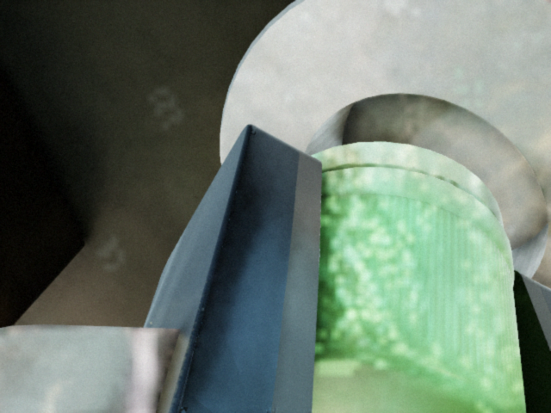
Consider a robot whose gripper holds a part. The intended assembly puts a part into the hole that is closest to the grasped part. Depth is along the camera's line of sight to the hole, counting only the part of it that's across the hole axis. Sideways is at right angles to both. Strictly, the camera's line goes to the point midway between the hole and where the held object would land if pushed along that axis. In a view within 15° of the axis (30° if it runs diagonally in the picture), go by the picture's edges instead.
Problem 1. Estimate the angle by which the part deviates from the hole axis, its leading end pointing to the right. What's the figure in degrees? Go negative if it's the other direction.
-22
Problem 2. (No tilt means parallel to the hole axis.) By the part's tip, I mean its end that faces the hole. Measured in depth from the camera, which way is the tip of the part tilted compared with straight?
Toward the camera
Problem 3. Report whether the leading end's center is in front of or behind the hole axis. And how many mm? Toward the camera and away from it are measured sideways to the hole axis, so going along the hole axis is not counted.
in front, 2.6 mm
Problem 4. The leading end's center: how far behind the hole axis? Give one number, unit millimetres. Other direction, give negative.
-2.6
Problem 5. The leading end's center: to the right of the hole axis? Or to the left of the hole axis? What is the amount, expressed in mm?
left, 1.8 mm
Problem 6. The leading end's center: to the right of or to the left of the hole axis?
left
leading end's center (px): [379, 230]
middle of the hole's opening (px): [410, 214]
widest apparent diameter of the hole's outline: 261 px
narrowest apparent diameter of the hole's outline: 209 px
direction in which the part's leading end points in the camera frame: [0.19, -0.70, 0.69]
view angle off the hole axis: 36°
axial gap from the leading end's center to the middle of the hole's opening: 9.1 mm
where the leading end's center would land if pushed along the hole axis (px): [408, 191]
